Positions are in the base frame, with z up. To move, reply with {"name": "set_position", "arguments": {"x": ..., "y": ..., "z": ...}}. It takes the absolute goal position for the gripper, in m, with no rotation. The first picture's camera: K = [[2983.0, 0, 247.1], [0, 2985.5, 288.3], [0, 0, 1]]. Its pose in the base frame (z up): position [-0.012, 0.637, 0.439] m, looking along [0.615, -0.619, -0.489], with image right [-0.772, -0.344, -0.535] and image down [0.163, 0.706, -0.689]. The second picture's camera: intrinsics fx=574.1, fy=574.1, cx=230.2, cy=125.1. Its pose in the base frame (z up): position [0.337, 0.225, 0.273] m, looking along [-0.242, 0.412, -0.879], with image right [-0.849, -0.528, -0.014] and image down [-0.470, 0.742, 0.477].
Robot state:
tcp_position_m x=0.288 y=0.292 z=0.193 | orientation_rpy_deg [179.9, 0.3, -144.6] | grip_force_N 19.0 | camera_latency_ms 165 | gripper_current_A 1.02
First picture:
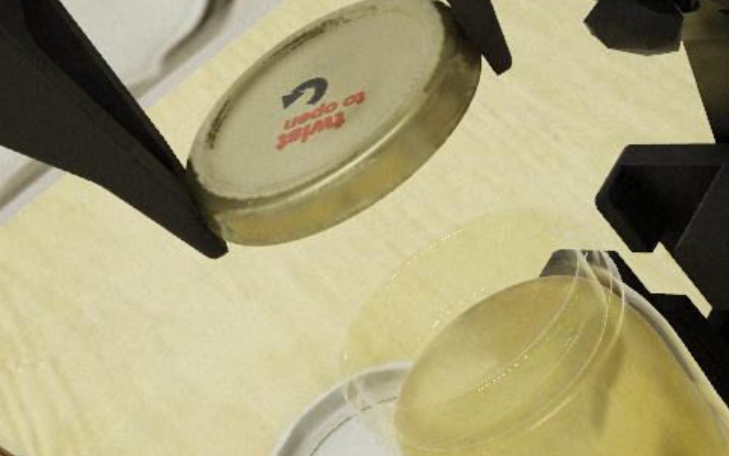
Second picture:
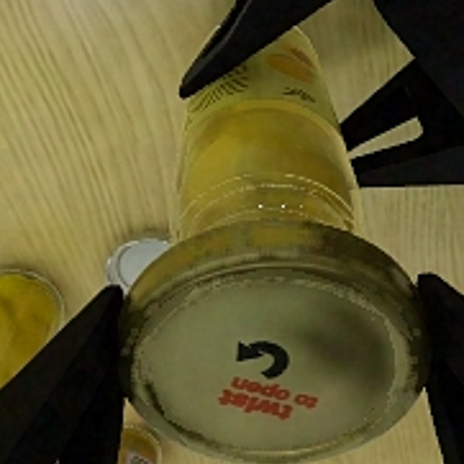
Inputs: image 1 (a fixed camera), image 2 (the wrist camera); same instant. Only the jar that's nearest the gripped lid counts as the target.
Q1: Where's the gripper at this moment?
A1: x=0.288 y=0.292 z=0.193
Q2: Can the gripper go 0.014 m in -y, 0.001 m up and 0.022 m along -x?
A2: {"name": "set_position", "arguments": {"x": 0.266, "y": 0.278, "z": 0.194}}
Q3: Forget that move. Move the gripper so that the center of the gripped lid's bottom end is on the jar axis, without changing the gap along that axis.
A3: {"name": "set_position", "arguments": {"x": 0.277, "y": 0.306, "z": 0.193}}
